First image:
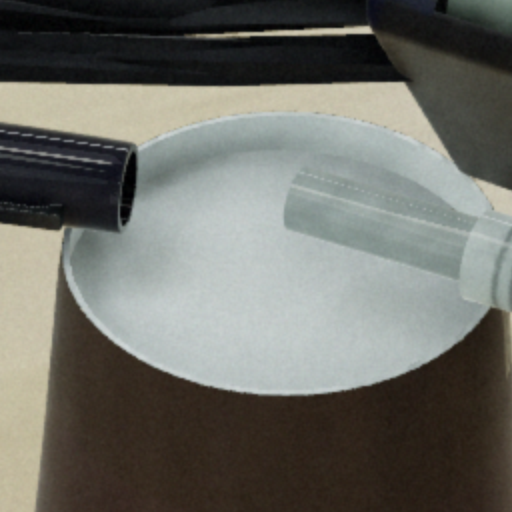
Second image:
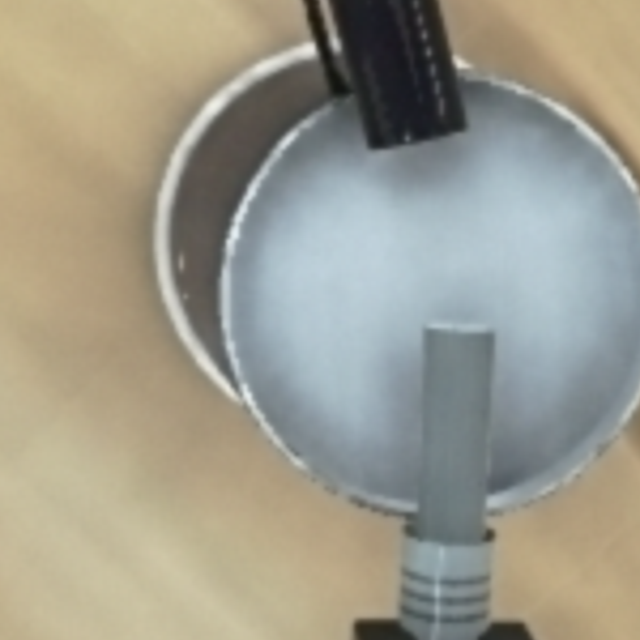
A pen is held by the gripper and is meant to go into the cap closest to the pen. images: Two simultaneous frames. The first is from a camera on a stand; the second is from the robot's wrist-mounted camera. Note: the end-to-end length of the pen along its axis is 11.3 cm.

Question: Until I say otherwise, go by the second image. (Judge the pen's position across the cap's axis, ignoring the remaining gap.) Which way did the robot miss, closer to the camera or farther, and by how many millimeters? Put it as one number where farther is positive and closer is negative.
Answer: -3.3 mm

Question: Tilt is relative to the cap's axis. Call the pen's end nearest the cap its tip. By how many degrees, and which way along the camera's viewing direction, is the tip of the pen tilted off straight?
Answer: 4.8° away from the camera

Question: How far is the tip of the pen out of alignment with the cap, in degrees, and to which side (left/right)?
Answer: 14.4 degrees, right
